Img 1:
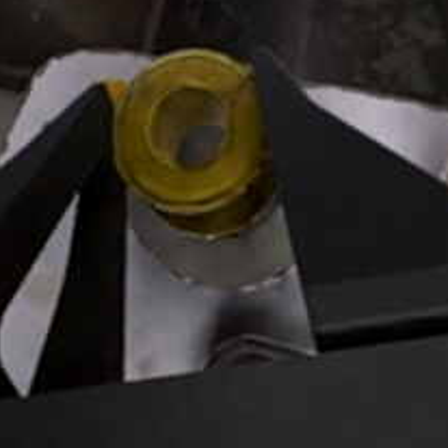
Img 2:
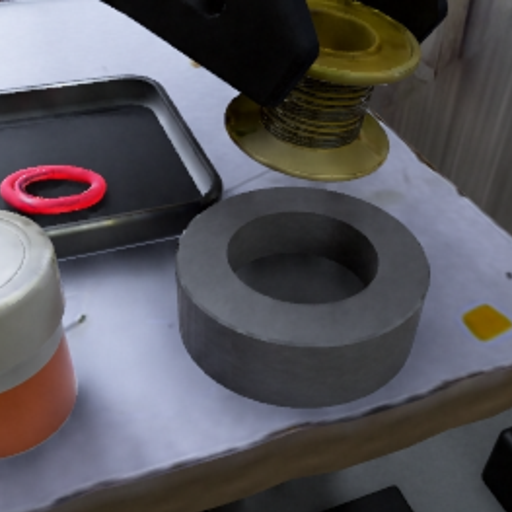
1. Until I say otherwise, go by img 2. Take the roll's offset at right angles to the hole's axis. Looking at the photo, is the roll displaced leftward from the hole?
Yes
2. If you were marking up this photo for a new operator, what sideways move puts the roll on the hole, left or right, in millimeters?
Right, 1.7 mm
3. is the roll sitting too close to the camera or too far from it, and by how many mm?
too far from the camera, 2.3 mm
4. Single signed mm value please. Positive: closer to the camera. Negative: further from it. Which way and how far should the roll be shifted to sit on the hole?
2.3
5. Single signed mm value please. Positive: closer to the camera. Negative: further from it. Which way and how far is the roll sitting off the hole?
-2.3
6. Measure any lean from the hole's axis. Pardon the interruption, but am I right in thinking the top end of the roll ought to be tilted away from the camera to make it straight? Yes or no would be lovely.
Yes
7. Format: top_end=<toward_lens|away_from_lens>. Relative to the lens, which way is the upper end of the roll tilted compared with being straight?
top_end=toward_lens
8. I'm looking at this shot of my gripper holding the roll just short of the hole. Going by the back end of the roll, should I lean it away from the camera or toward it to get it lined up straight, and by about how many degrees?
Away from the camera, 2.6°
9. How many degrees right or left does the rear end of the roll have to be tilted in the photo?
7.6° left.
